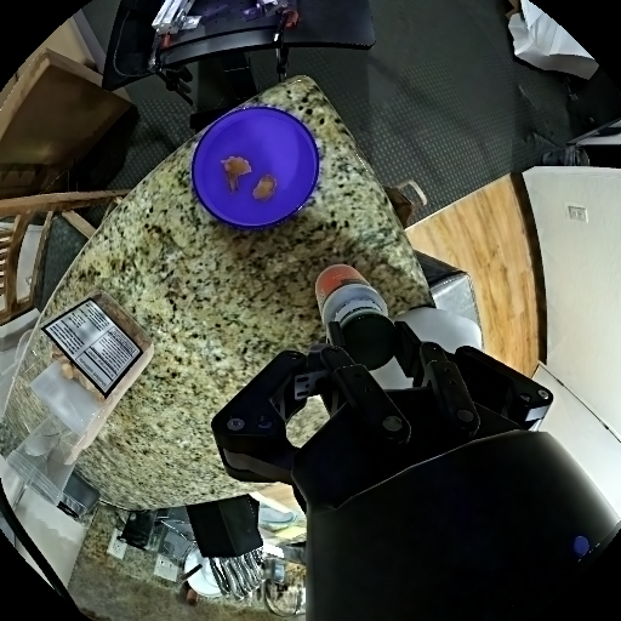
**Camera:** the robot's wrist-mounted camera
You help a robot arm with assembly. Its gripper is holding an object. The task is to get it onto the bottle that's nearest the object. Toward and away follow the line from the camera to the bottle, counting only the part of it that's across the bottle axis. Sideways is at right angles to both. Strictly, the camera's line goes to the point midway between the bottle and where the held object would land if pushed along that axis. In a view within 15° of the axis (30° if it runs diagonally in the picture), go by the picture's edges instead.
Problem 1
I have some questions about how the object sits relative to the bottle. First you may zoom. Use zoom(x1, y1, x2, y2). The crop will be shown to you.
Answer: zoom(290, 270, 420, 400)
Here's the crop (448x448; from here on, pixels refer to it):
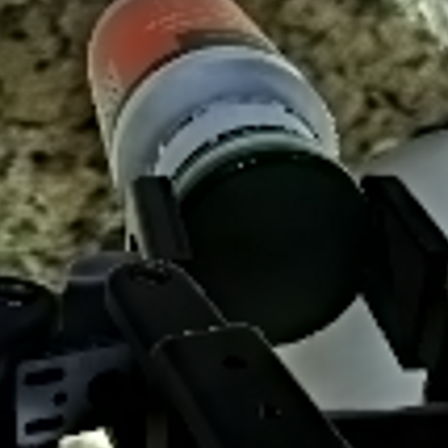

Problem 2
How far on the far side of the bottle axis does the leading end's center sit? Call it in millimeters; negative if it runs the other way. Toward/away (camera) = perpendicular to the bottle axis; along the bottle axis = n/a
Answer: -0.3

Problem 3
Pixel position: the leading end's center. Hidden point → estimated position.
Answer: (259, 226)

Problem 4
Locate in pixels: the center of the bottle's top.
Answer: (253, 213)

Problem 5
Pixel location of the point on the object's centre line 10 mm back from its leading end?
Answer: (269, 248)

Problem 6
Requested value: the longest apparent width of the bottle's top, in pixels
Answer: 187

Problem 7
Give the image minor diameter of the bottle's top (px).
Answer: 160

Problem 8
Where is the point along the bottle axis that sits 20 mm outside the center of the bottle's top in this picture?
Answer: (279, 263)

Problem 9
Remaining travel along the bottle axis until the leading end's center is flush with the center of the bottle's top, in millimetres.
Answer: 6.0 mm

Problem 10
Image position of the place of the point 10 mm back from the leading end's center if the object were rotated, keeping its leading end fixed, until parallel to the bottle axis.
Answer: (272, 252)

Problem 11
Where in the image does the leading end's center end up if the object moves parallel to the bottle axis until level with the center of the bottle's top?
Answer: (252, 212)

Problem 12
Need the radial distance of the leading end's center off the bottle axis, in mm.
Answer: 0.3
